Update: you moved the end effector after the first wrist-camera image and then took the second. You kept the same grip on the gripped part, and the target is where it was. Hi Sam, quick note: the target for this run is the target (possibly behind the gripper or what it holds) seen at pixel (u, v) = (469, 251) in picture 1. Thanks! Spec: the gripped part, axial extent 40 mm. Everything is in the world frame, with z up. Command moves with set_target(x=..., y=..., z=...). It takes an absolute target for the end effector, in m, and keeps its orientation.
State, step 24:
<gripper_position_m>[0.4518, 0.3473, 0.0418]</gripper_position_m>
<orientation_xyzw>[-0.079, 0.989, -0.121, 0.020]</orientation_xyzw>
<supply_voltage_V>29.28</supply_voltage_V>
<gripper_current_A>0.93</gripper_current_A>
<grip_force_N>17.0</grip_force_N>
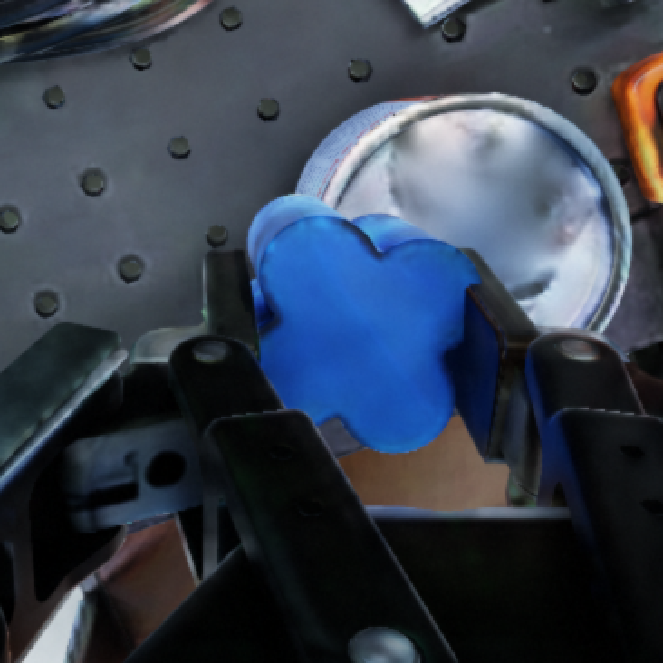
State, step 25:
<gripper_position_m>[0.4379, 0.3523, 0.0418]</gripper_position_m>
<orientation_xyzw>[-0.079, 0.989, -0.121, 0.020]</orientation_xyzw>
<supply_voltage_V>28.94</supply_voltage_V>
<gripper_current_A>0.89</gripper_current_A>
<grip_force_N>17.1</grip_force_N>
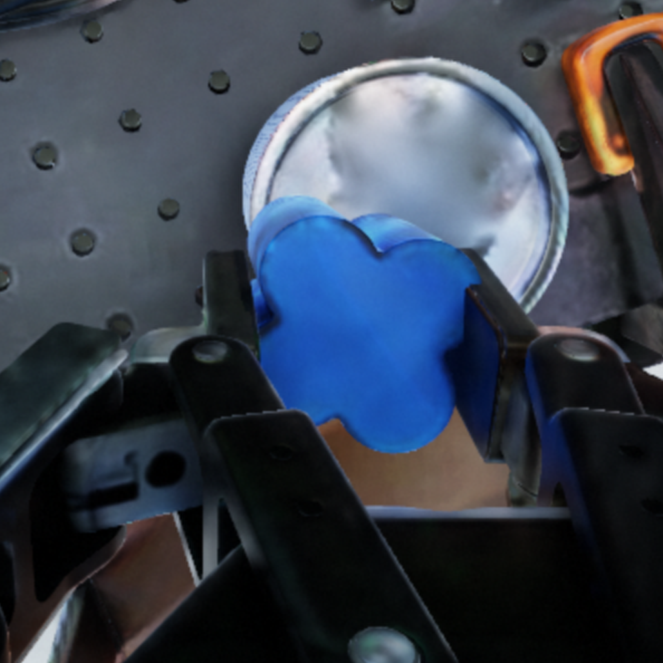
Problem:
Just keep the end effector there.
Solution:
set_target(x=0.4379, y=0.3523, z=0.0418)
